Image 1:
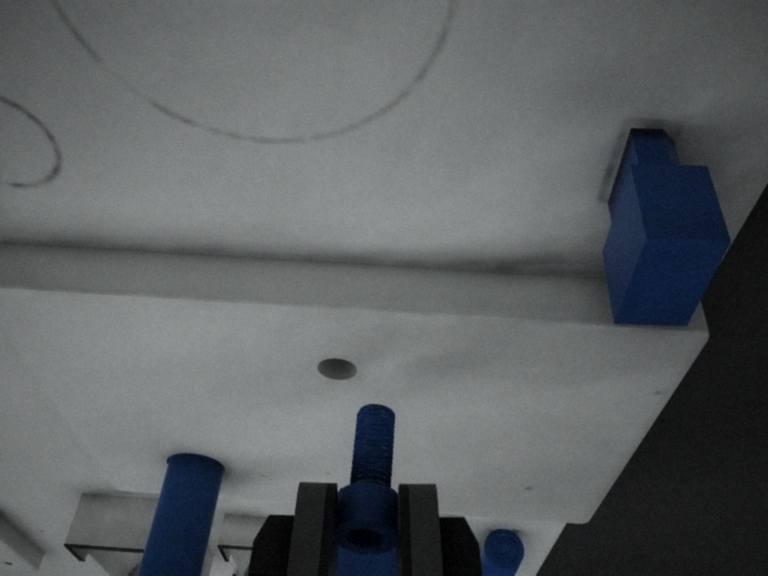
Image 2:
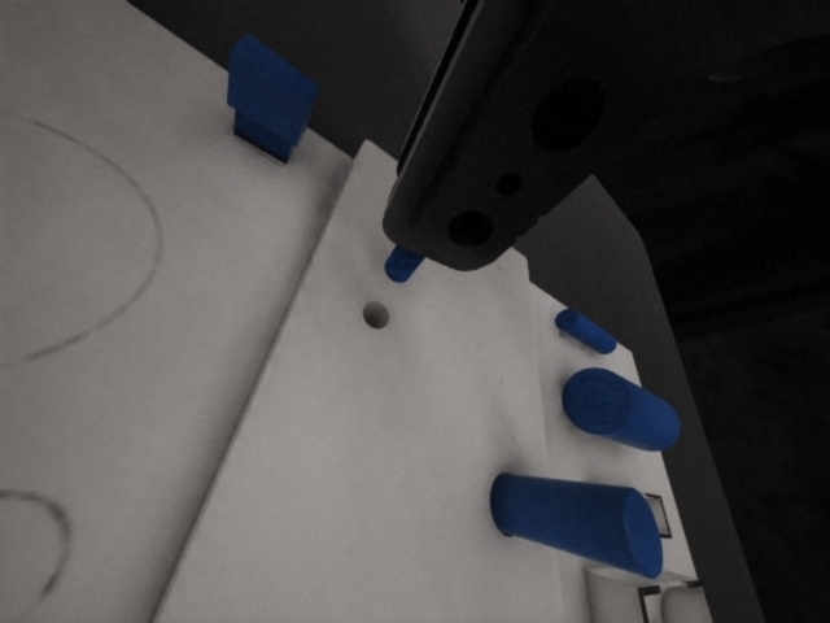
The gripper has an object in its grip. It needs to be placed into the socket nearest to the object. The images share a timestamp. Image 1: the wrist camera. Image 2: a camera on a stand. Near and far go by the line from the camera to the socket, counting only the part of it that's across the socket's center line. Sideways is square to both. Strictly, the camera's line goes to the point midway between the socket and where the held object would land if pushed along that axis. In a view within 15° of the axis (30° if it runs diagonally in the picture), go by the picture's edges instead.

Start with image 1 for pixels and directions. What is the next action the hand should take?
Swing the object's back end 10 deg farther from the camera, pivoting on its leading end. Move the object 9.5 mm left and 2.2 mm farther from the camera. Then push it straight in.
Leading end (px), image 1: (376, 413)
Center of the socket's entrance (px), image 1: (337, 369)
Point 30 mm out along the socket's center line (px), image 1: (320, 498)
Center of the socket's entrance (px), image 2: (376, 314)
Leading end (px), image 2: (396, 271)
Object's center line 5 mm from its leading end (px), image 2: (403, 261)
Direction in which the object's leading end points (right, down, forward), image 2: [-0.42, 0.42, 0.80]
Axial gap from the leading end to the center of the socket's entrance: 11.2 mm
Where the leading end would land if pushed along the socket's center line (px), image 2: (378, 287)
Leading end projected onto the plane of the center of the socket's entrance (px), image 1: (380, 369)
